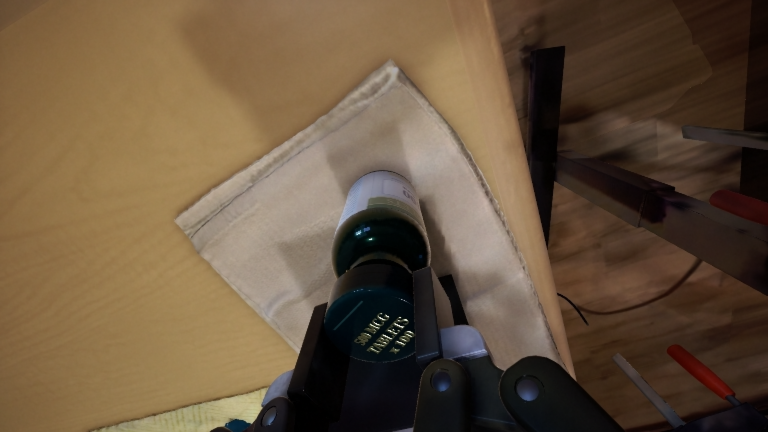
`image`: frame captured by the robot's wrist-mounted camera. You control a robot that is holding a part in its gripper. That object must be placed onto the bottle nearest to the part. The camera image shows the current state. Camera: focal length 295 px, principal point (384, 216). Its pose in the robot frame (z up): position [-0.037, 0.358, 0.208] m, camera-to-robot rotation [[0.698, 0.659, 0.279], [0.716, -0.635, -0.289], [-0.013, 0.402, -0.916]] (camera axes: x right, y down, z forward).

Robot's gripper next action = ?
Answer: Swing the part's back end 6 deg towards the camera, pivoting on its leading end. Move the part 1.7 mm towards the camera. Then slide it straight on.

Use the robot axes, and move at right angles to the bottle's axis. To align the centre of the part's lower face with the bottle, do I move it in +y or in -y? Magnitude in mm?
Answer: 1.2 mm +y

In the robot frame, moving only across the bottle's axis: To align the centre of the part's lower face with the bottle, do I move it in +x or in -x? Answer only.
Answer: -x

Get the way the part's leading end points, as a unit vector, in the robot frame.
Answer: [-0.06, 0.08, -1.00]

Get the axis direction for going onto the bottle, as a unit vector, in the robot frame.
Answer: [0.00, 0.00, -1.00]
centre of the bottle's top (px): (379, 289)
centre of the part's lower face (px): (378, 301)
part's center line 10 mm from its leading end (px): (377, 321)
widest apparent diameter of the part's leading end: 98 px
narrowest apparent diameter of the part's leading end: 71 px
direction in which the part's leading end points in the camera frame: [0.02, -0.49, 0.87]
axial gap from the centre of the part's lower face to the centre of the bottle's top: 5.5 mm
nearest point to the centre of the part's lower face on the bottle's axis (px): (378, 298)
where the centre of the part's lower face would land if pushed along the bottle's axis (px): (379, 293)
